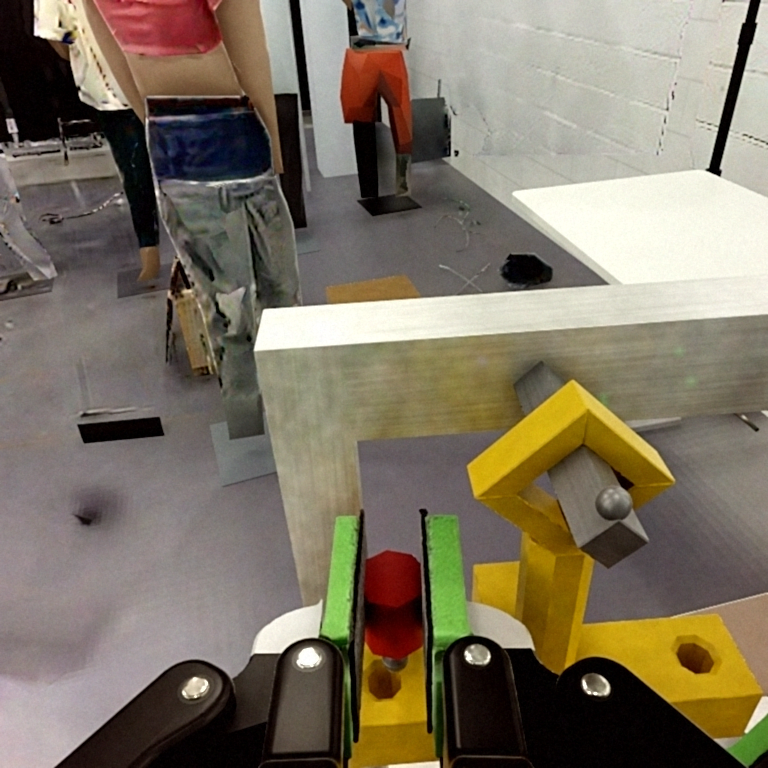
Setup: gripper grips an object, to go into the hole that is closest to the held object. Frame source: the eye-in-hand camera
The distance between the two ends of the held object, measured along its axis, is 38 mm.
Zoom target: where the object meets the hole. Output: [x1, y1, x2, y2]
[320, 570, 460, 710]
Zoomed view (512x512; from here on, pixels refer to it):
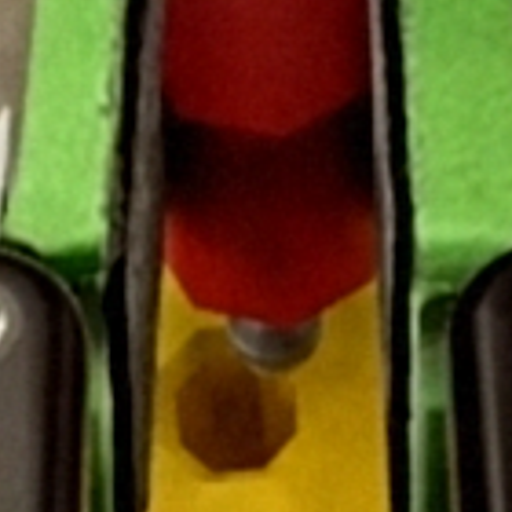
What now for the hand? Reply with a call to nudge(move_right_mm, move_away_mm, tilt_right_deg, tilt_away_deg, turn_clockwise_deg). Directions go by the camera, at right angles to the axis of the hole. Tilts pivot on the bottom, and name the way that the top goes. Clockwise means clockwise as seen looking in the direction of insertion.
nudge(-3.3, -2.0, -1, 1, 0)
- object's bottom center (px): [276, 357]
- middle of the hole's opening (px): [234, 401]
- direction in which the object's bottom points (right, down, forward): [0.04, 0.82, 0.58]
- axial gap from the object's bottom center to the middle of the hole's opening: 1.7 mm
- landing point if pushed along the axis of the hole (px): [277, 371]
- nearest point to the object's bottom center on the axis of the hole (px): [233, 387]
